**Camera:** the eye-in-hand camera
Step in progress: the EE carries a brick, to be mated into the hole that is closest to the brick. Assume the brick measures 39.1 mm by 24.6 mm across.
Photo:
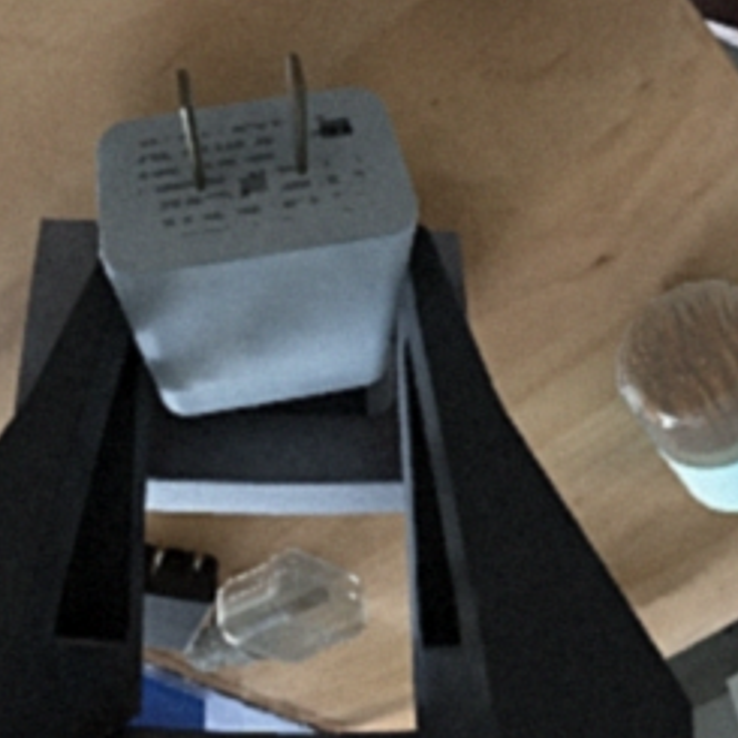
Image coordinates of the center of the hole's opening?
[285, 347]
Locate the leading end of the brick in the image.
[267, 338]
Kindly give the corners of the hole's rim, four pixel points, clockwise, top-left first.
[179, 280], [389, 285], [396, 414], [172, 411]
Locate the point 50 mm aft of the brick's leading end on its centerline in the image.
[249, 162]
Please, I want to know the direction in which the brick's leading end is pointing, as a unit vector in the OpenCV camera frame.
[0.00, 0.58, 0.81]
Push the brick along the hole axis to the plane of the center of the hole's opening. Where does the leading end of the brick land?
[266, 348]
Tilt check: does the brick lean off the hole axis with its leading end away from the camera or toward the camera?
toward
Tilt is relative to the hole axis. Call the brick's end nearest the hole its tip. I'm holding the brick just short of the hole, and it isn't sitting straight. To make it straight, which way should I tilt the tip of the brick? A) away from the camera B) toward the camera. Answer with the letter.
A
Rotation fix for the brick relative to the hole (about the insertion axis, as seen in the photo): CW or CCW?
CW
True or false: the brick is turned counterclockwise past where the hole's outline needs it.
True
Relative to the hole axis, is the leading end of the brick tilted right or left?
right
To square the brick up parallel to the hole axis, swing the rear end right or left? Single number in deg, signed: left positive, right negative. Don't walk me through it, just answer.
-6
